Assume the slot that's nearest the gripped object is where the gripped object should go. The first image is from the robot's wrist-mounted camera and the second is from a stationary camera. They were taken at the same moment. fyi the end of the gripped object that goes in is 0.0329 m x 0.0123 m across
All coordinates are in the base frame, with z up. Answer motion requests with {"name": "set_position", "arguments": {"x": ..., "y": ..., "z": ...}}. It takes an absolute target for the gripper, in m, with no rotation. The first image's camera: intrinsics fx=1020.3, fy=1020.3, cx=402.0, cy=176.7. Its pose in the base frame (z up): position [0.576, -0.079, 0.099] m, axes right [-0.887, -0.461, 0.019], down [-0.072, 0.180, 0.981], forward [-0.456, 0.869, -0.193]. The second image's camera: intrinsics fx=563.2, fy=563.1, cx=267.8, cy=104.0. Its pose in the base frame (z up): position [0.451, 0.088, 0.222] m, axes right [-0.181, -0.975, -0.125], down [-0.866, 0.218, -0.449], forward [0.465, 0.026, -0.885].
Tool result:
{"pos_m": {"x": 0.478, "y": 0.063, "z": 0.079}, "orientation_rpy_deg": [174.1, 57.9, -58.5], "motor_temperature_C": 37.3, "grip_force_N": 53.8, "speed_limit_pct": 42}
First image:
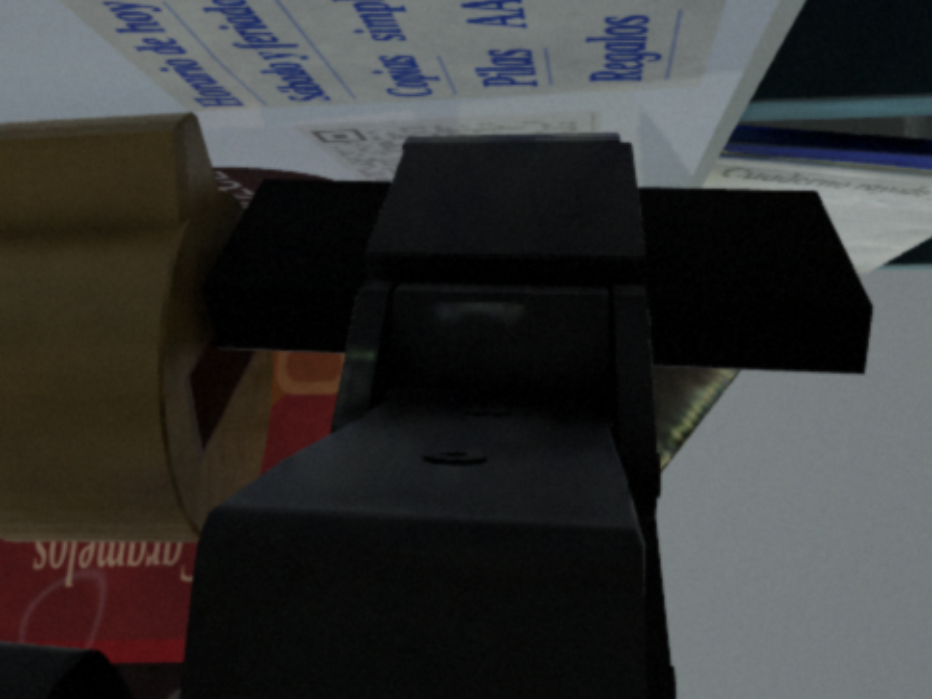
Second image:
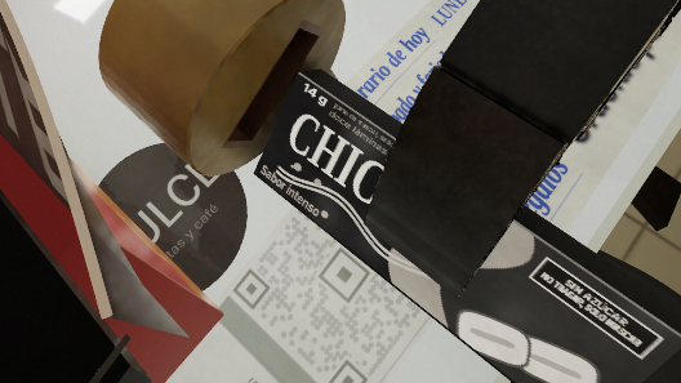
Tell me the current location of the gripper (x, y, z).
{"x": 0.478, "y": 0.063, "z": 0.079}
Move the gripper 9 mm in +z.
{"name": "set_position", "arguments": {"x": 0.478, "y": 0.063, "z": 0.088}}
